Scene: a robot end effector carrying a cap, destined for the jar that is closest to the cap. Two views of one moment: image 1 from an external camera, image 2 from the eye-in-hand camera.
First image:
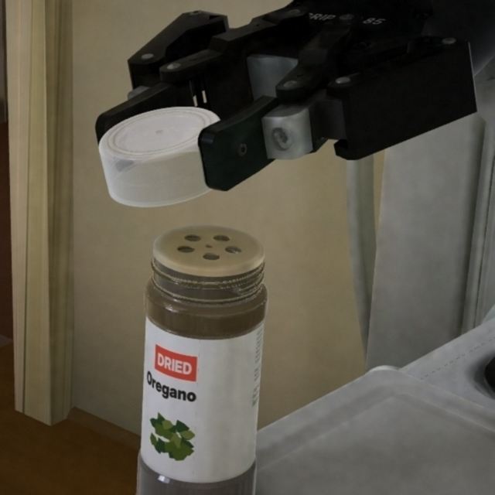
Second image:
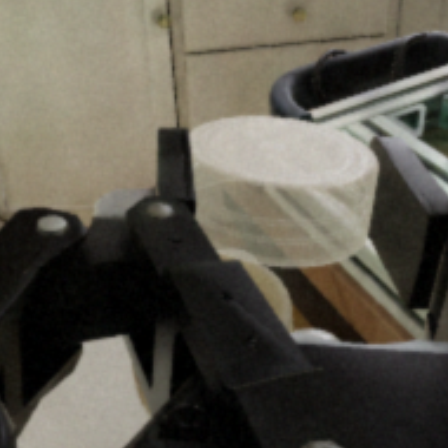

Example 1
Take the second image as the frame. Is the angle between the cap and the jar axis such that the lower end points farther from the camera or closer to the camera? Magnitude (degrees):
closer, 11 degrees
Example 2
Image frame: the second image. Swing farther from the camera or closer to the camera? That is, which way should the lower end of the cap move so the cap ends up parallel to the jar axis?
farther
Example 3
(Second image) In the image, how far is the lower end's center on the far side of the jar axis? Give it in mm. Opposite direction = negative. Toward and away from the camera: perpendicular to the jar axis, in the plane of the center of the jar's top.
5.5
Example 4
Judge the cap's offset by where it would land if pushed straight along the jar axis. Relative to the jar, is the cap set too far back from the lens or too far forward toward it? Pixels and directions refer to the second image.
Too far back from the lens, 5.5 mm.
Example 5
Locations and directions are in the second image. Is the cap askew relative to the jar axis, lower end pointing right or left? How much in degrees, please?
left, 8 degrees
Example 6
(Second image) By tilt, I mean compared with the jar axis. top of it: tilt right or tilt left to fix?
left
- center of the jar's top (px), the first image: (208, 245)
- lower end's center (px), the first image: (169, 178)
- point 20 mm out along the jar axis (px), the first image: (211, 193)
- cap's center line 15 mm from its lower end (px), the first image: (160, 139)
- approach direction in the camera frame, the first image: [-0.05, 0.91, 0.41]
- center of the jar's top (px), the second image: (211, 303)
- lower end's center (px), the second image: (270, 218)
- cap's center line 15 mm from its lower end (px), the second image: (277, 159)
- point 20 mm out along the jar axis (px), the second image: (205, 242)
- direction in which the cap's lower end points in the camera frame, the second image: [-0.03, 0.93, 0.36]
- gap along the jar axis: 22.3 mm
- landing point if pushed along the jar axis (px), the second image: (272, 287)
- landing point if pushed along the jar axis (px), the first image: (167, 236)
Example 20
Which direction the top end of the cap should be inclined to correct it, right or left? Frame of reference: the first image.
It should be inclined to the right.
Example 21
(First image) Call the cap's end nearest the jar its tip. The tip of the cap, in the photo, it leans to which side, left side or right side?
right
